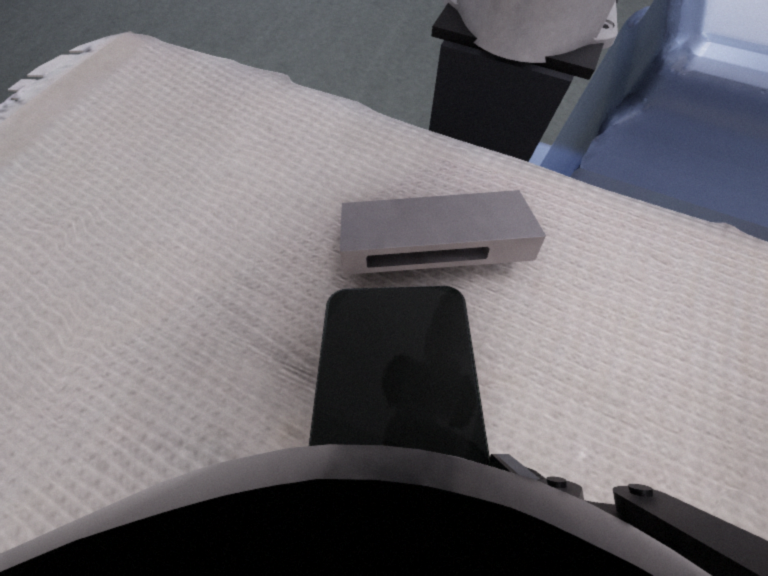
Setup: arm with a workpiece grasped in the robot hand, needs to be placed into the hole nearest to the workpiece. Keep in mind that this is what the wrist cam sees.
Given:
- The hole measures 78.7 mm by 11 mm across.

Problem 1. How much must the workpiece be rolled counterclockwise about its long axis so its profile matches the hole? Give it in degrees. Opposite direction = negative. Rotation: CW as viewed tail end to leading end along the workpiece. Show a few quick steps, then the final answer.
Across its leading end, its midline runs from (338, 290) to (452, 287)
Matched to the hole, that would run from (337, 290) to (452, 288)
So it's rolled about 1° counterclockwise
Answer: -1
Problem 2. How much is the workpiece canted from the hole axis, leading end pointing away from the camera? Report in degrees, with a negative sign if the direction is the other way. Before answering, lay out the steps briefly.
If it were straight, the workpiece would be seen about 50° from end-on
It's seen about 57° from end-on
Its tail end leans 57 - 50 = 7° away from the camera, so its leading end points towards the camera
Answer: -7
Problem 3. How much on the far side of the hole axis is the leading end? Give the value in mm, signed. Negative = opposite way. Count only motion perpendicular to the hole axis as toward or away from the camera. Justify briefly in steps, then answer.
Leading end at (394, 289), hole at (427, 257)
Gap along the axis ≈ 30.5 mm
Pushed straight in, it lands at (390, 252)
Its miss has a component of 11.1 px towards the camera
Scale that way ≈ 1.13 px/mm
Offset = 11.1 / 1.13 = 9.8 mm
Answer: -9.8
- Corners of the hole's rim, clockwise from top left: (365, 255), (490, 246), (486, 259), (367, 267)
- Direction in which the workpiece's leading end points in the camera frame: [0.01, -0.84, 0.55]
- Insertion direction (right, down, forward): [-0.06, -0.76, 0.65]
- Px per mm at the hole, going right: 1.6
